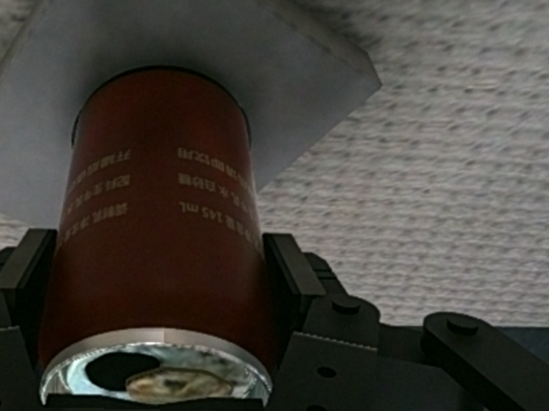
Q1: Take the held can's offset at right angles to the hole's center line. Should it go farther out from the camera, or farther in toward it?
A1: Farther out from the camera, 5.6 mm.
